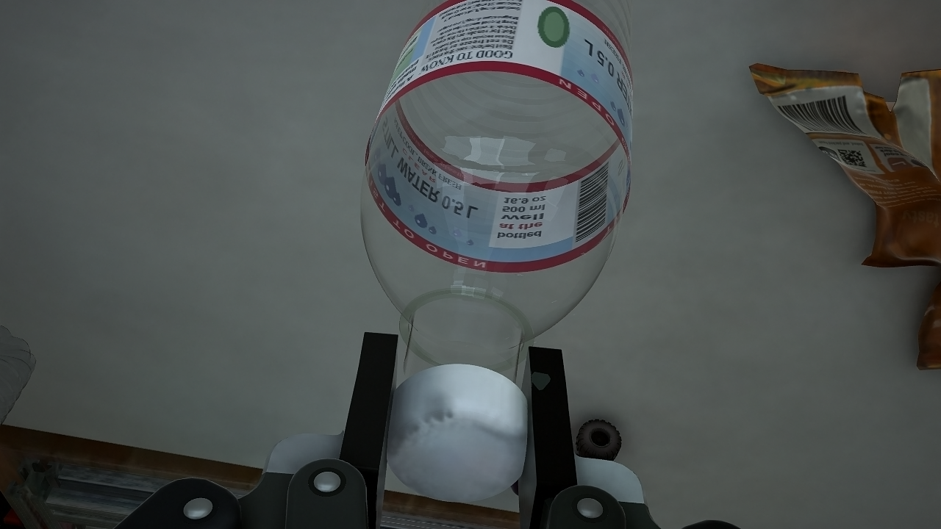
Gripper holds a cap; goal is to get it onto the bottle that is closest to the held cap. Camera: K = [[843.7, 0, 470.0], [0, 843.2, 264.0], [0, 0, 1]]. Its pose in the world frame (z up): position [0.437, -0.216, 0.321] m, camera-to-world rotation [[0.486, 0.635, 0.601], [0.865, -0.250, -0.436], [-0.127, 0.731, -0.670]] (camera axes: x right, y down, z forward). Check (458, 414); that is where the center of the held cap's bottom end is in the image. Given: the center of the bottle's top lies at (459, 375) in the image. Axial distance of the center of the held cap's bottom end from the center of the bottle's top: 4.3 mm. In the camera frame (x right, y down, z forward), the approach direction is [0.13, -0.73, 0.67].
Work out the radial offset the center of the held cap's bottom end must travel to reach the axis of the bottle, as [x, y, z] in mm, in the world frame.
[-6.5, 3.2, 0.0]
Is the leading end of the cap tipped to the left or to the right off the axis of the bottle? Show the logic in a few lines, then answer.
Leading end at (458, 414)
10 mm back along its center line: (457, 453)
If it were straight, that would be at (451, 458)
The difference has a component of 4.7 px to the right
At about 5.24 px/mm, that's 4.7 / 5.24 = 0.9 mm
Its tail end leans asin(0.9 / 10) = 5° that way, so its leading end points to the left
Final answer: Left
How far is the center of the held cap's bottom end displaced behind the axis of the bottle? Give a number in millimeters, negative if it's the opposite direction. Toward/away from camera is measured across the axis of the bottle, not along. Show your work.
Leading end at (458, 414), bottle at (459, 375)
Gap along the axis ≈ 4.3 mm
Pushed straight on, it lands at (461, 396)
Its miss has a component of 20.2 px away from the viewer
Scale that way ≈ 2.82 px/mm
Offset = 20.2 / 2.82 = 7.2 mm
Final answer: 7.2
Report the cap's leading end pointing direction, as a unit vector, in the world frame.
[0.11, -0.19, -0.98]
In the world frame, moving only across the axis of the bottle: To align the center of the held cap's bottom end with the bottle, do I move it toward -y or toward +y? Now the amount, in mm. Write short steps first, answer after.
Move to the right ≈ -1.2 mm, along [0.57, 0.82, 0.00]
Move away from the viewer ≈ -7.2 mm, along [0.82, -0.57, 0.00]
y: -1.2 × 0.82 + -7.2 × -0.57 = 3.1 mm
Final answer: 3.1 mm +y
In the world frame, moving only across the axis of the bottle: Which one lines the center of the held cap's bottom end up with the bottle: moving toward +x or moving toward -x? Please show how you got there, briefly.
Move to the right ≈ -1.2 mm, along [0.57, 0.82, 0.00]
Move away from the viewer ≈ -7.2 mm, along [0.82, -0.57, 0.00]
x: -1.2 × 0.57 + -7.2 × 0.82 = -6.6 mm
Final answer: -x
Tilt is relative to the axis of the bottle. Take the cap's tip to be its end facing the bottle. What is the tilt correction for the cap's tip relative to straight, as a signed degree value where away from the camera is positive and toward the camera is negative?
-12°
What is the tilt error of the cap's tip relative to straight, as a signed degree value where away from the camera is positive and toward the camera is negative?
+12°
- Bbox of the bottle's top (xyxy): [402, 340, 516, 407]
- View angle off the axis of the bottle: 55 degrees
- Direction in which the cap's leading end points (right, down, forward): [0.01, -0.60, 0.80]
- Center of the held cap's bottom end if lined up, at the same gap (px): (456, 393)
